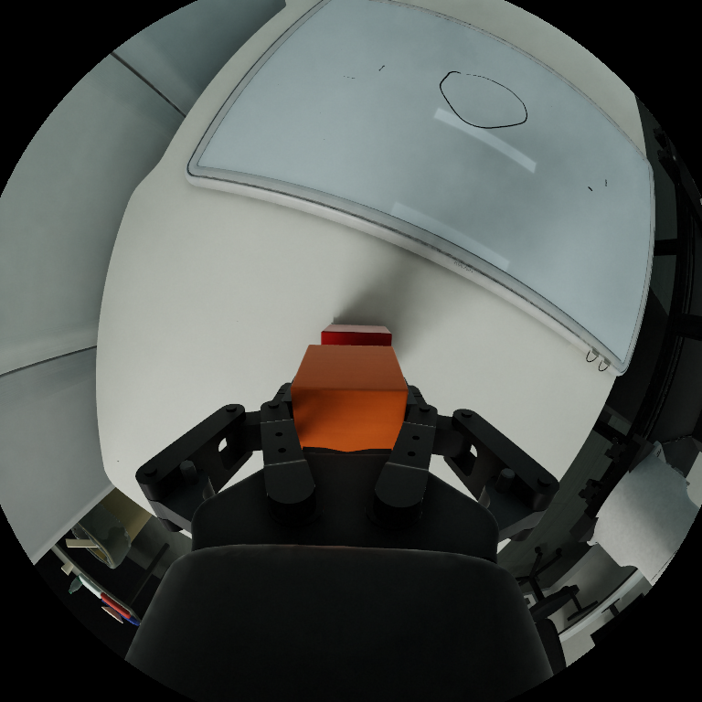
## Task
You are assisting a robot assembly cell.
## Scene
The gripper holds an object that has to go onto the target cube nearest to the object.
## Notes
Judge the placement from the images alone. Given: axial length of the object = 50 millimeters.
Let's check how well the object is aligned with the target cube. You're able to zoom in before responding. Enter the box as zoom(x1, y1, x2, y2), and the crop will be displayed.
zoom(260, 270, 430, 440)
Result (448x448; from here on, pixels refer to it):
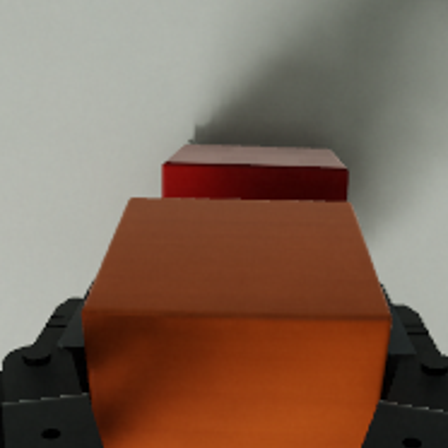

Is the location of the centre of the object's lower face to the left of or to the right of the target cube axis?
Left

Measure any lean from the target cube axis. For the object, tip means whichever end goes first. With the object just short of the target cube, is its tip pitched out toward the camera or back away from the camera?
Out toward the camera

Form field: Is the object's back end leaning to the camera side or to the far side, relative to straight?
The back end leans 11° to the far side.

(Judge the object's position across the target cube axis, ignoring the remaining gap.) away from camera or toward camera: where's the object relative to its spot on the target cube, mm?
away from camera, 3.1 mm

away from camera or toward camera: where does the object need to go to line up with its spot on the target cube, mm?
toward camera, 3.1 mm

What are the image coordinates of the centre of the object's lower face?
x=238, y=296

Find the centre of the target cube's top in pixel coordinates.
x=252, y=256

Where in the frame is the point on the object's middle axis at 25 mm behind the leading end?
x=236, y=356

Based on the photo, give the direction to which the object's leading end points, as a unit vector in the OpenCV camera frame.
[0.01, -0.39, 0.92]

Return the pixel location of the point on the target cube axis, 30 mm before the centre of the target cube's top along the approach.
x=250, y=290

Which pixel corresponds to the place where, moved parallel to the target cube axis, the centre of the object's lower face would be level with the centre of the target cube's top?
x=241, y=266
